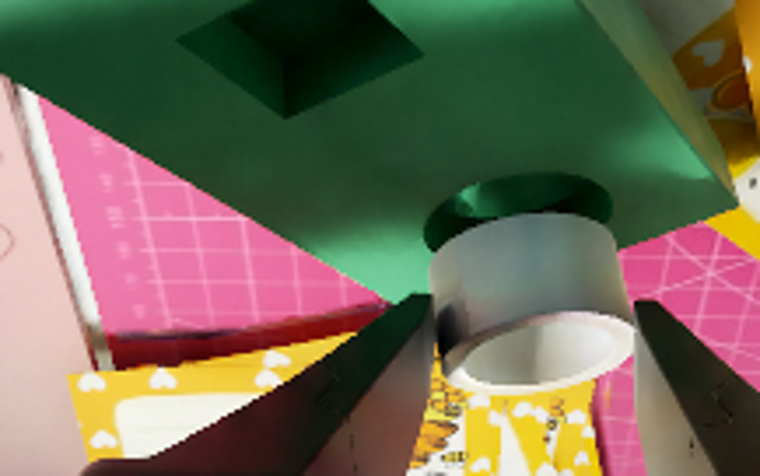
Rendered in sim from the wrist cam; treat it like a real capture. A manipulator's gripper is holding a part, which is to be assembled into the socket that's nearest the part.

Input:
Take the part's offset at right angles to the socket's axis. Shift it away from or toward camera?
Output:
Toward
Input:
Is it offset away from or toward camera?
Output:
Away
